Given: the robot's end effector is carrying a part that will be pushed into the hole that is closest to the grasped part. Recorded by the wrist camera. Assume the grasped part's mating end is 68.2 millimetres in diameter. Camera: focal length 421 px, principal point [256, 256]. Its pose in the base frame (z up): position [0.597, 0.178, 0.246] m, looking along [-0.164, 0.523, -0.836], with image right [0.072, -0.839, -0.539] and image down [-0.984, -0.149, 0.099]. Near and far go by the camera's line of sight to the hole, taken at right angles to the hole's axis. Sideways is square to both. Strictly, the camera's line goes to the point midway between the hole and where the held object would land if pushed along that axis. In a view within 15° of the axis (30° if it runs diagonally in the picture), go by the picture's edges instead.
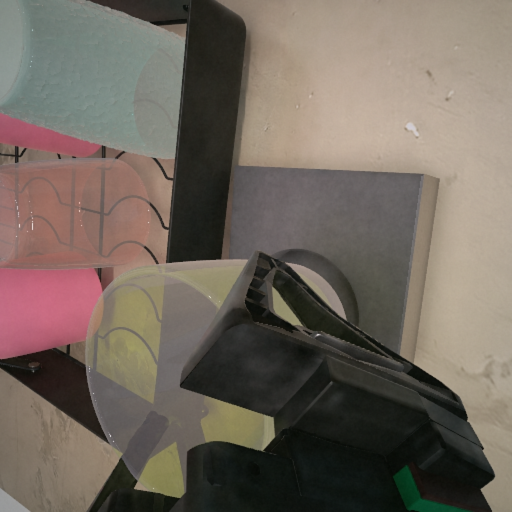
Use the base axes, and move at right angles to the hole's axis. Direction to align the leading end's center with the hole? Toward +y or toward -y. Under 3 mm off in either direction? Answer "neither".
+y

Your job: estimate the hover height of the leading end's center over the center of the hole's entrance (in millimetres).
17 mm

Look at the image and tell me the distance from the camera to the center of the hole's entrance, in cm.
23.6 cm

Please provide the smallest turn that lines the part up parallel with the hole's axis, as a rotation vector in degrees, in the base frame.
[0, 1, 0]

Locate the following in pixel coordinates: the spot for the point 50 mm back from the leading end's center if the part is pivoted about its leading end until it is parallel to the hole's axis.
[234, 349]

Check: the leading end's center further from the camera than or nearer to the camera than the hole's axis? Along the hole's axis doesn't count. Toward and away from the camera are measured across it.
Nearer

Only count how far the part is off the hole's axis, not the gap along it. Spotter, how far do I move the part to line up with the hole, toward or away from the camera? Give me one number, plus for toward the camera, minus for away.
-4 mm

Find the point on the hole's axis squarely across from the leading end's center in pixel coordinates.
[282, 318]

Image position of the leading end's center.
[291, 321]

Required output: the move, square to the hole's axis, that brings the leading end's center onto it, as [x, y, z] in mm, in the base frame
[0.5, 5.4, 0.0]

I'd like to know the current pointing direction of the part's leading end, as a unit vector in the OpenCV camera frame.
[0.54, -0.12, 0.84]

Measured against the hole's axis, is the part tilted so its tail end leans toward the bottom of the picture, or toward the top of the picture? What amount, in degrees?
Down, 1°

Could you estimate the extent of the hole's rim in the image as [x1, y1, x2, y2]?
[245, 249, 358, 373]

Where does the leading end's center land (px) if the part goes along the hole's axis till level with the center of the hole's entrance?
[306, 314]

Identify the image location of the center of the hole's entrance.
[297, 311]
